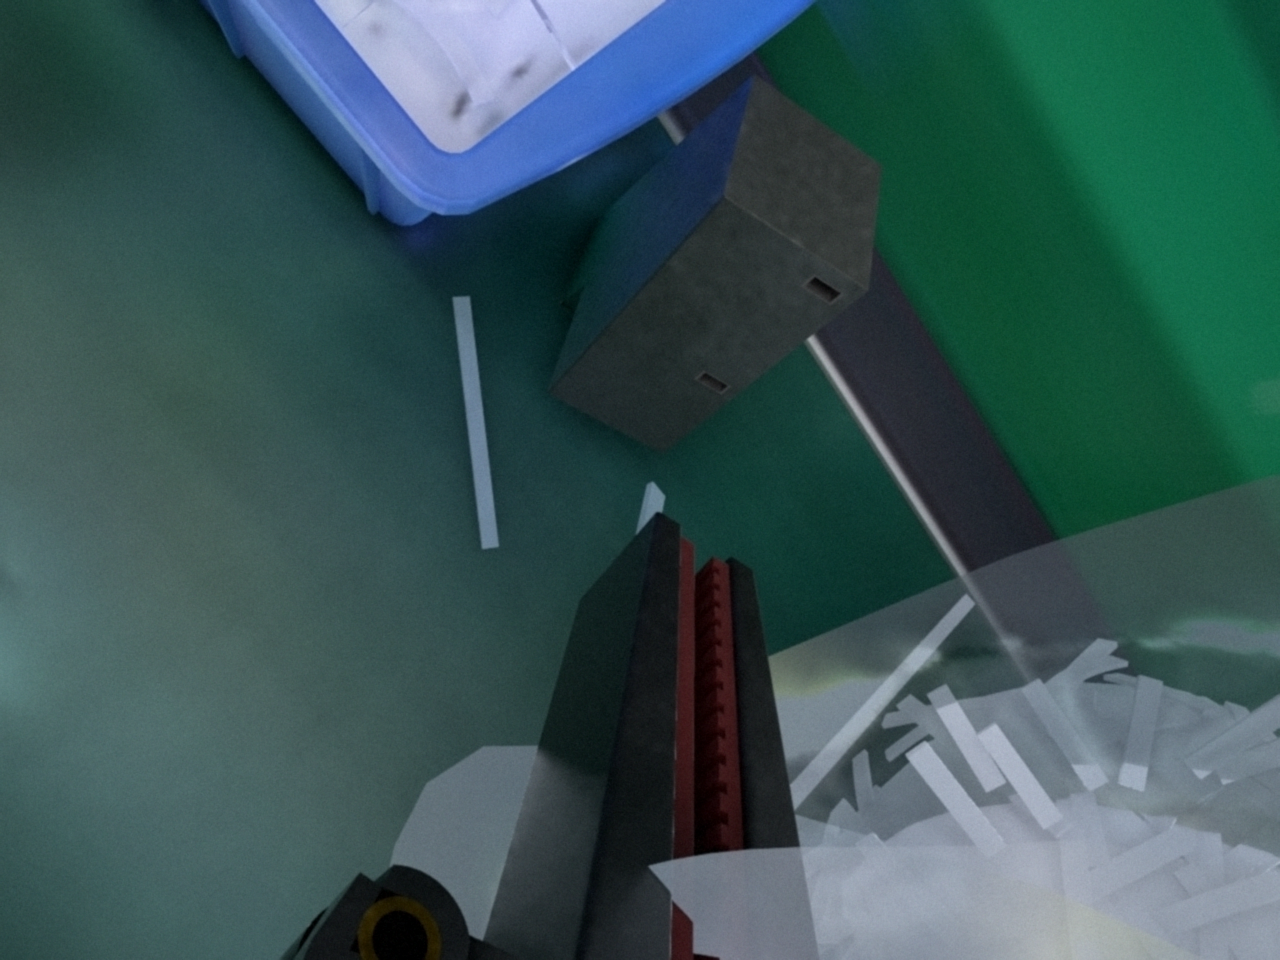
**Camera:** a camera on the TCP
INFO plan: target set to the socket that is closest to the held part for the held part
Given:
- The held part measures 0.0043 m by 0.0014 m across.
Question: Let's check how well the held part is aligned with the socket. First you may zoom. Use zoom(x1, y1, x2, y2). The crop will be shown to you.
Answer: zoom(550, 330, 780, 560)
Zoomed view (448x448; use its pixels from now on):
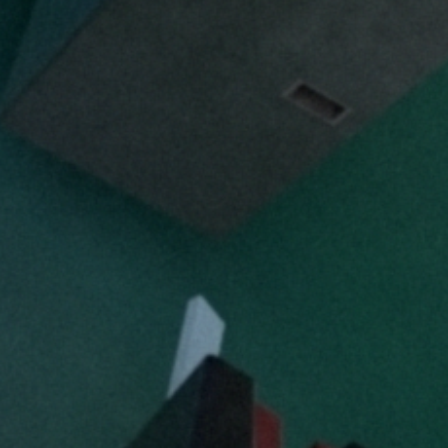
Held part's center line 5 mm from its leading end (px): (199, 345)
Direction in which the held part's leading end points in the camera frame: [0.15, -0.64, 0.76]
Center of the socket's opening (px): (316, 102)

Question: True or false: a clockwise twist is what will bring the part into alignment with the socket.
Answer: False

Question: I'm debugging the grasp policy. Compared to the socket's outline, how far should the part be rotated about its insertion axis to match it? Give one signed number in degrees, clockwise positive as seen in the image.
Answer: -21°
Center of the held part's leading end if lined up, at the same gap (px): (267, 325)
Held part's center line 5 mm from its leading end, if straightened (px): (196, 353)

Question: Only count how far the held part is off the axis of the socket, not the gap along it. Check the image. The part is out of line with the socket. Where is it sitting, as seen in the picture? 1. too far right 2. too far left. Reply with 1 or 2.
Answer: 2

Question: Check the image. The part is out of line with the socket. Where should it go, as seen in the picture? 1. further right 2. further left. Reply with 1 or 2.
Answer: 1
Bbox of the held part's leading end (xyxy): [189, 295, 224, 329]

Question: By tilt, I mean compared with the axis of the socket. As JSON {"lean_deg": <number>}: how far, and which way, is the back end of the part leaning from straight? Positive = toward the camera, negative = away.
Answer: {"lean_deg": 17}

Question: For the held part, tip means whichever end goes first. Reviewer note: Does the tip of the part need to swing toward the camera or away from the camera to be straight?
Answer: The tip needs to swing 17° toward the camera.
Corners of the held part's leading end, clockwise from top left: (189, 300), (200, 295), (224, 324), (213, 329)
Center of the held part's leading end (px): (206, 312)
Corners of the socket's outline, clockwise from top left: (286, 96), (302, 82), (347, 108), (331, 121)
